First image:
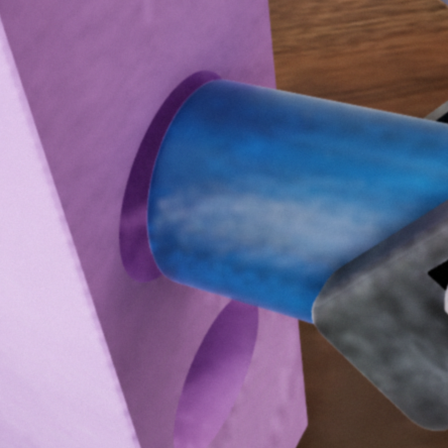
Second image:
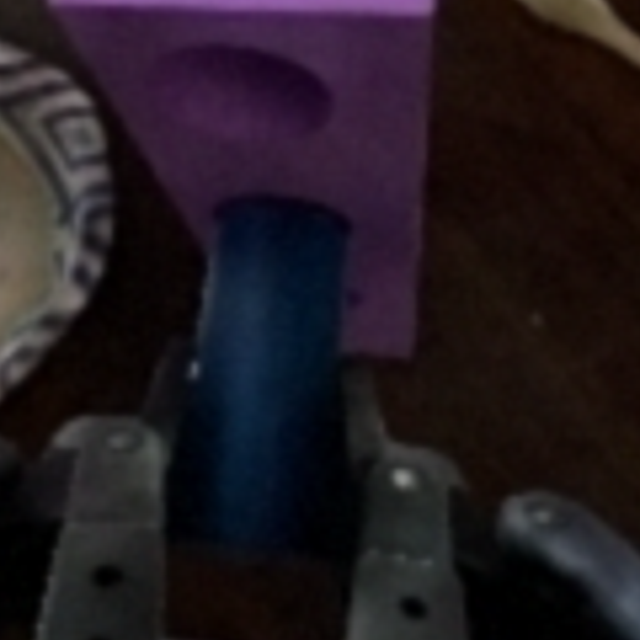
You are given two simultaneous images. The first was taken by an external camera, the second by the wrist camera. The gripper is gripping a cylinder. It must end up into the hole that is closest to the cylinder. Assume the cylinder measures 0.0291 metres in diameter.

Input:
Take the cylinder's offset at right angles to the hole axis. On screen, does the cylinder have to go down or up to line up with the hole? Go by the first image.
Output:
Down
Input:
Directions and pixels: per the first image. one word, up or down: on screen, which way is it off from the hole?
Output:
up
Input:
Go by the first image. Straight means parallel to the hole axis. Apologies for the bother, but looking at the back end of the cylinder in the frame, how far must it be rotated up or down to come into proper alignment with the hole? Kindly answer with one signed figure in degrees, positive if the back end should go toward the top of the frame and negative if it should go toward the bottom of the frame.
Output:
-5°
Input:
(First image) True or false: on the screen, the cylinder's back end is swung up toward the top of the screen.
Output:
True
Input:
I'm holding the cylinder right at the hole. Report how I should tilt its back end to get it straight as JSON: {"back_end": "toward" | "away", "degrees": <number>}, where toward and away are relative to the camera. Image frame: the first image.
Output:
{"back_end": "away", "degrees": 4}
